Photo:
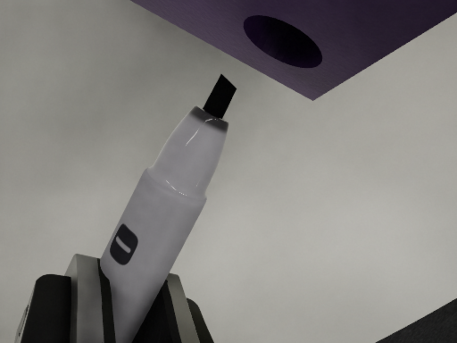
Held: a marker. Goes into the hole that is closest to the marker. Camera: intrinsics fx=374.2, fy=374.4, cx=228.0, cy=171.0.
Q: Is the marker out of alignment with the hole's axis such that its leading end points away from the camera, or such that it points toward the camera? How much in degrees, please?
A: 15° toward

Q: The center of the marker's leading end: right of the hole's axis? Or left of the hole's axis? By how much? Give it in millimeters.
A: 6.0 mm left

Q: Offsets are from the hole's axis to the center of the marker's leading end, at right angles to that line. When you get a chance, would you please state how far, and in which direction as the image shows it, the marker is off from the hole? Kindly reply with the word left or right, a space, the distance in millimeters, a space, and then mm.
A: left 6.0 mm

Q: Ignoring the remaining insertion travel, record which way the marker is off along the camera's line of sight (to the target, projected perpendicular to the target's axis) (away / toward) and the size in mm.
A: Away, 12.0 mm

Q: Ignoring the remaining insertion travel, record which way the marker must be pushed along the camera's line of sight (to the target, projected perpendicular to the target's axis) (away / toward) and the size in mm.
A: Toward, 12.0 mm
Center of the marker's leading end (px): (230, 78)
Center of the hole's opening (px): (281, 43)
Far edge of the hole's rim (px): (272, 57)
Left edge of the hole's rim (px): (243, 22)
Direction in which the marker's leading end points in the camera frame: [0.46, -0.86, -0.21]
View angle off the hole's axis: 67°
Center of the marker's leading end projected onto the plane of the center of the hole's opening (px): (245, 49)
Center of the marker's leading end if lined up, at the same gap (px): (264, 76)
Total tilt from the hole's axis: 15°
